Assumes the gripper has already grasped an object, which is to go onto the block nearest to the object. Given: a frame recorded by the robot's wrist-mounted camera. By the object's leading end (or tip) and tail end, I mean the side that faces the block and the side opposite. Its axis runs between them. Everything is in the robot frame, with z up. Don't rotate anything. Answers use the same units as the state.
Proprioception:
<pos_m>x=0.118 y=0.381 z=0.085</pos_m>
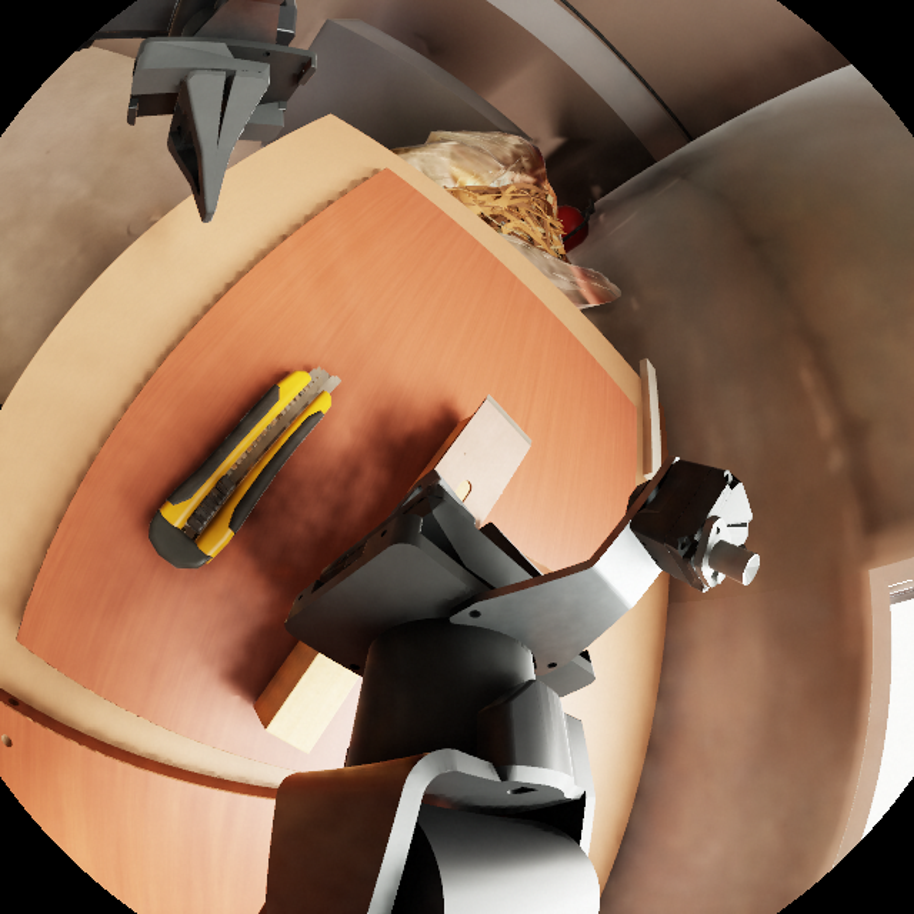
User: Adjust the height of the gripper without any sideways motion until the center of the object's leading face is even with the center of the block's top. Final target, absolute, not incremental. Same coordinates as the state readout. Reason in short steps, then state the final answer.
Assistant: Now at x=0.118 y=0.381 z=0.085
Move by x=0.000 y=0.000 z=-0.021
x: 0.118 + 0.000 = 0.118
y: 0.381 + 0.000 = 0.381
z: 0.085 - 0.021 = 0.064
Answer: x=0.118 y=0.381 z=0.064
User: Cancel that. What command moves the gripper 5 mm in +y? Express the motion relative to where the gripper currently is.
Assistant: x=0.000 y=0.005 z=0.000
